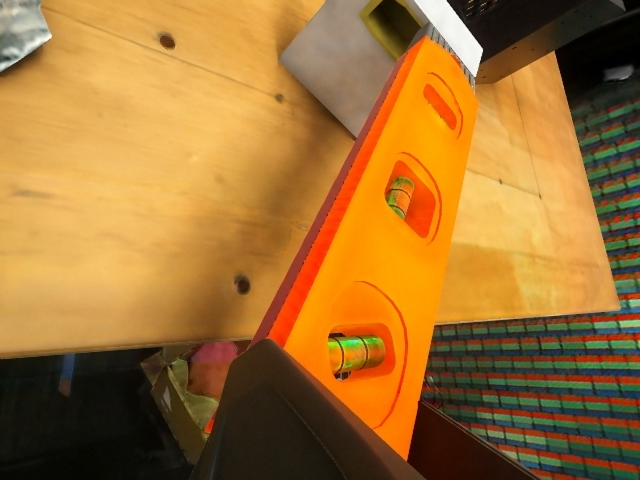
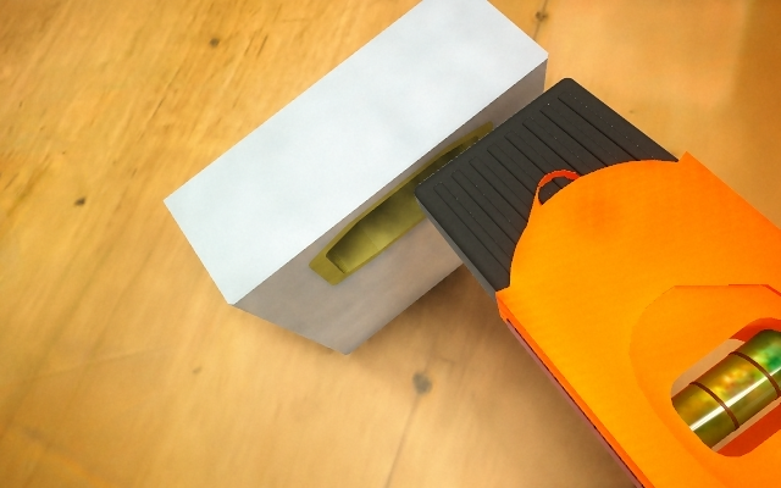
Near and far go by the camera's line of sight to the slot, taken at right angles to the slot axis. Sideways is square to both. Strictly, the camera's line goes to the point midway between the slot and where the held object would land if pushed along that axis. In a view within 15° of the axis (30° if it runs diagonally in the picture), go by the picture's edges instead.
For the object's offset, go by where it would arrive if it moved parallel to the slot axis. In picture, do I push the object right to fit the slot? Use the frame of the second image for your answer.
No
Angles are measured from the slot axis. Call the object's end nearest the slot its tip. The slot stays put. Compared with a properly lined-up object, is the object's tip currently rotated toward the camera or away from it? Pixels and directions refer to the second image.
The tip is rotated 4° away from the camera.
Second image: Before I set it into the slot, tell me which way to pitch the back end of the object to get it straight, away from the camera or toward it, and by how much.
Away from the camera by 4°
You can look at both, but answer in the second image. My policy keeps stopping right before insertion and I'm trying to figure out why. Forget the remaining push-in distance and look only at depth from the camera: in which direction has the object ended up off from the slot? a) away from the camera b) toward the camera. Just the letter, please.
b
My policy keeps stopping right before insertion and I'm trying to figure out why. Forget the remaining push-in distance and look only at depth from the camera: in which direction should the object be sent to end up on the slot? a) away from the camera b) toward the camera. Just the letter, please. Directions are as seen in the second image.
a
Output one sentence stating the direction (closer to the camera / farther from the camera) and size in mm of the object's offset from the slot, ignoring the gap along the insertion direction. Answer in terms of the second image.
The object is 10 mm closer to the camera.
